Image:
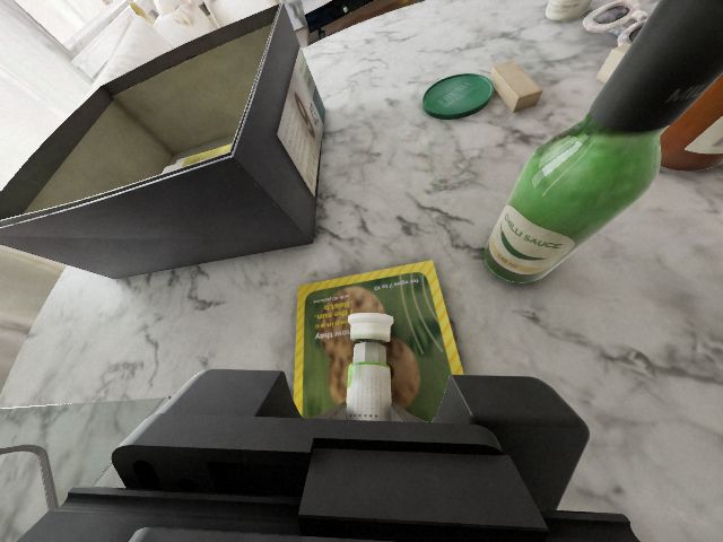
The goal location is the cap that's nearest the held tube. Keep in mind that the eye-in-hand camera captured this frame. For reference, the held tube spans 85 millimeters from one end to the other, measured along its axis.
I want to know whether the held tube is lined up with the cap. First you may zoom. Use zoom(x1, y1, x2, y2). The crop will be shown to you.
zoom(290, 300, 430, 440)
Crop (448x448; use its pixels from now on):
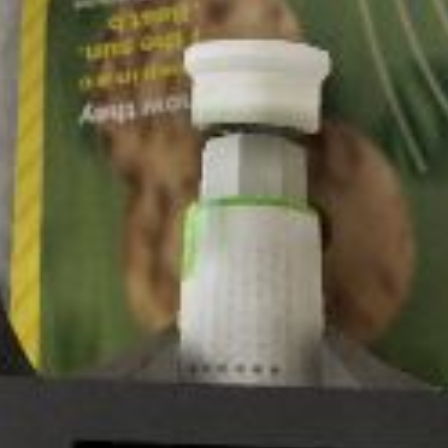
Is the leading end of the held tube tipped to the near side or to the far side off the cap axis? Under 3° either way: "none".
far side
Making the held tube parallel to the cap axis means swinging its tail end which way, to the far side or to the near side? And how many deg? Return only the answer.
16° to the far side
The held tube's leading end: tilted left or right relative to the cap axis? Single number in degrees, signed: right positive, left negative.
-1
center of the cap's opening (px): (255, 129)
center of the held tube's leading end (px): (253, 151)
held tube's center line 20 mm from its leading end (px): (251, 245)
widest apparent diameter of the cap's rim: 110 px
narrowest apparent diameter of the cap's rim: 10 px
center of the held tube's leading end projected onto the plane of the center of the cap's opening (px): (253, 130)
